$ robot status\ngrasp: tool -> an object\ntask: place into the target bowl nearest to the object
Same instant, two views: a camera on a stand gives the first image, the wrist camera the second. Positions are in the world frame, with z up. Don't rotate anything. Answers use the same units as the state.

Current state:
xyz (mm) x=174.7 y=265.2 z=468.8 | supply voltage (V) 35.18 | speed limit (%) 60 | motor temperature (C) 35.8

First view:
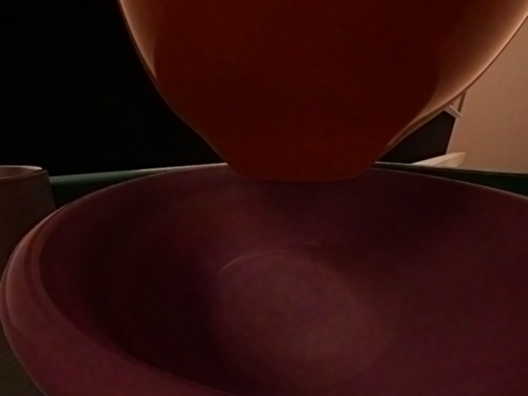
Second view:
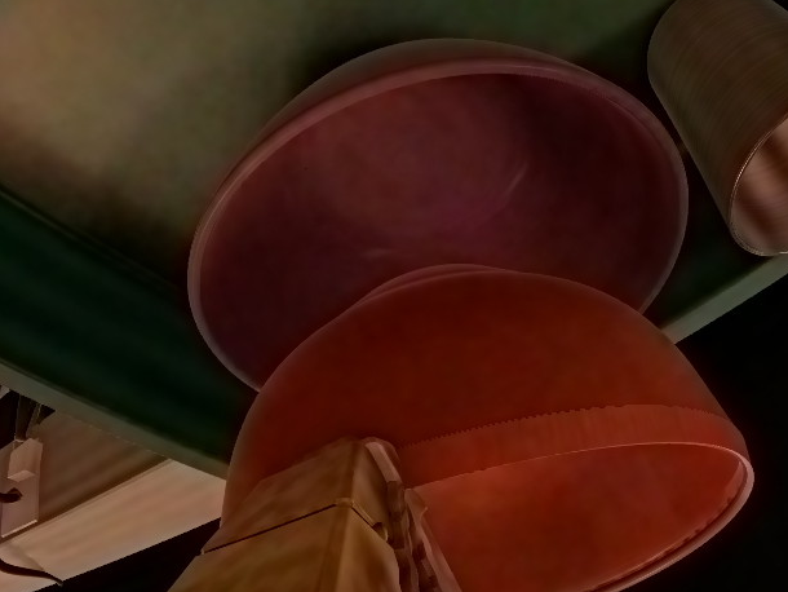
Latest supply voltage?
35.18 V
